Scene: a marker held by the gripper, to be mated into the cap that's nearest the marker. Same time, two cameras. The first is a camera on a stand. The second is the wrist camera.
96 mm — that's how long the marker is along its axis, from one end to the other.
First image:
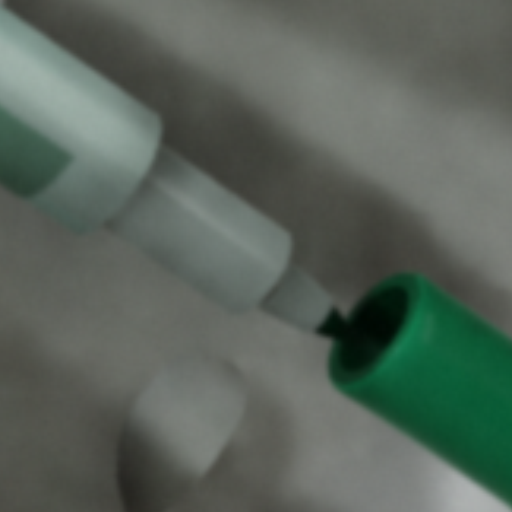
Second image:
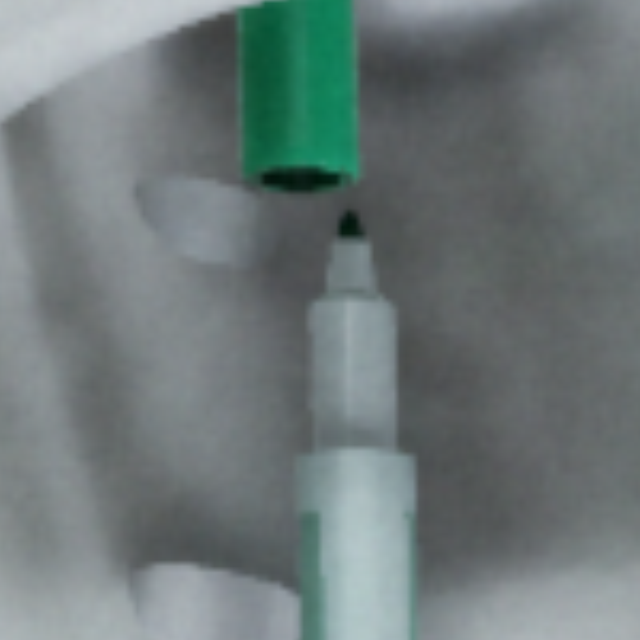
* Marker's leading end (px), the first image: (348, 336)
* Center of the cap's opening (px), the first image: (373, 328)
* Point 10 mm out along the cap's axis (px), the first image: (268, 256)
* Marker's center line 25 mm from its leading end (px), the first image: (74, 146)
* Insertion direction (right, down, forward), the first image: [0.82, 0.51, 0.27]
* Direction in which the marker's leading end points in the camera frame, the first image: [0.82, 0.51, 0.27]
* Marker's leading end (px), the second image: (349, 210)
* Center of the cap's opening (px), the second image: (301, 179)
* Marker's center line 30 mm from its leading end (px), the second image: (356, 560)
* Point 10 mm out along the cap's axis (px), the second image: (303, 291)
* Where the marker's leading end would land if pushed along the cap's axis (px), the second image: (348, 173)
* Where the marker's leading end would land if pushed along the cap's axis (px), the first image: (383, 360)
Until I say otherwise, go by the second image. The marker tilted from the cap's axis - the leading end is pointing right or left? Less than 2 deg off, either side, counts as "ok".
ok
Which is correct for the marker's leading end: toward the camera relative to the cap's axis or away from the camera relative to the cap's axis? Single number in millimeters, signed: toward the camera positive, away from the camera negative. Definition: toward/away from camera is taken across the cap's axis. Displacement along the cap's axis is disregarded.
+2
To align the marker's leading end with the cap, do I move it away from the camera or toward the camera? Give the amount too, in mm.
Away, 2 mm
